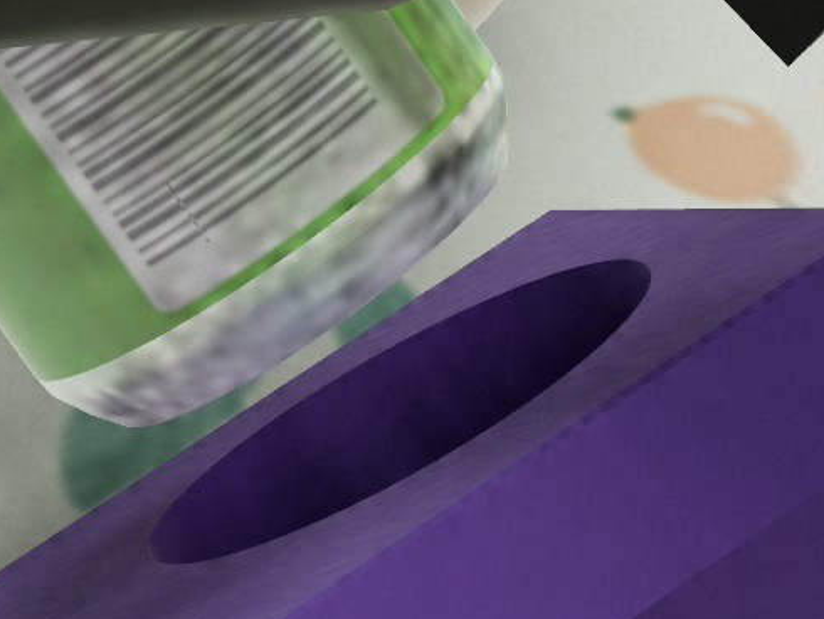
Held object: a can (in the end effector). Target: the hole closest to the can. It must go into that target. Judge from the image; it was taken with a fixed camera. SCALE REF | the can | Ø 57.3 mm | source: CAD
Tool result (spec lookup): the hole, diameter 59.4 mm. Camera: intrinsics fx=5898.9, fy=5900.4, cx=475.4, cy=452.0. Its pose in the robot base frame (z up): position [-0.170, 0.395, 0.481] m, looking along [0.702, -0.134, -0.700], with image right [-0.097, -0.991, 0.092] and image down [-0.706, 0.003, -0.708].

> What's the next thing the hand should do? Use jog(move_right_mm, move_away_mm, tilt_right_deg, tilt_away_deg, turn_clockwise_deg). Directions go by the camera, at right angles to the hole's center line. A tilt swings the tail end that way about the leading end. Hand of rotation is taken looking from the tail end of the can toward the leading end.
jog(1.3, -2.5, 5, 0, 0)
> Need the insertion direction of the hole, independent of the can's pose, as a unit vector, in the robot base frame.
[-0.49, -0.50, -0.71]
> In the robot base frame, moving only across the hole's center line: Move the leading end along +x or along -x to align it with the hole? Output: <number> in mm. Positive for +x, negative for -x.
-1.7
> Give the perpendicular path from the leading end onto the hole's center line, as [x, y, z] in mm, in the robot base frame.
[-1.7, -1.1, 2.0]
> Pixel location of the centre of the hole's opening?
(398, 409)
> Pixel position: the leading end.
(314, 288)
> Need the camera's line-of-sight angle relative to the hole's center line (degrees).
78 degrees
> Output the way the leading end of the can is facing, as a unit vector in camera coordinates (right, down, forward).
[0.56, 0.80, 0.22]
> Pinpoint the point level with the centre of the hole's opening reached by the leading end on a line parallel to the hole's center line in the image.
(384, 411)
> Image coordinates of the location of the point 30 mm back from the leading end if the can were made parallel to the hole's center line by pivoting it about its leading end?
(170, 36)
